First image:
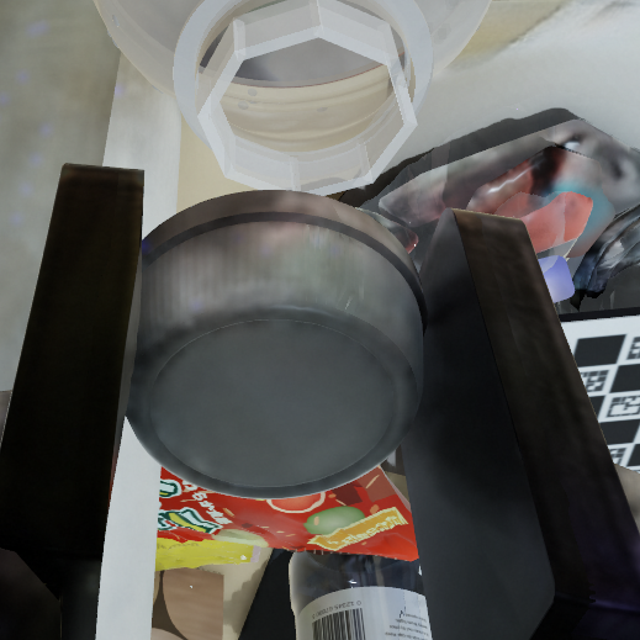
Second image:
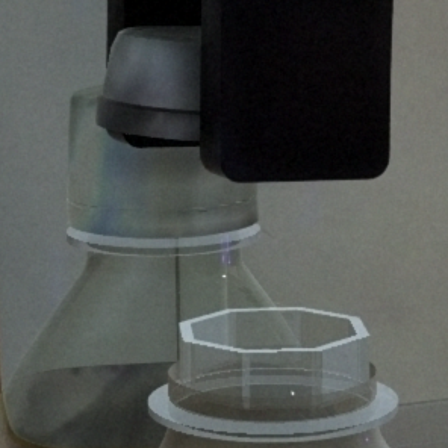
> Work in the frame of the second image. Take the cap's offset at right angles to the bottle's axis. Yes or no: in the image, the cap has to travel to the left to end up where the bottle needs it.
No
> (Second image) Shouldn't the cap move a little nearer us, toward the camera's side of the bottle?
Yes
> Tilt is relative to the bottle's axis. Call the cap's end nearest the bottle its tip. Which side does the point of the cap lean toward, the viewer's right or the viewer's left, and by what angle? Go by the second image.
The viewer's left, 3.8°
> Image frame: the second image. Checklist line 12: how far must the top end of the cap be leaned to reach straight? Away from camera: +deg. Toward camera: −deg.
-1.9°
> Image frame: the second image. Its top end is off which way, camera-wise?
Away from the camera.
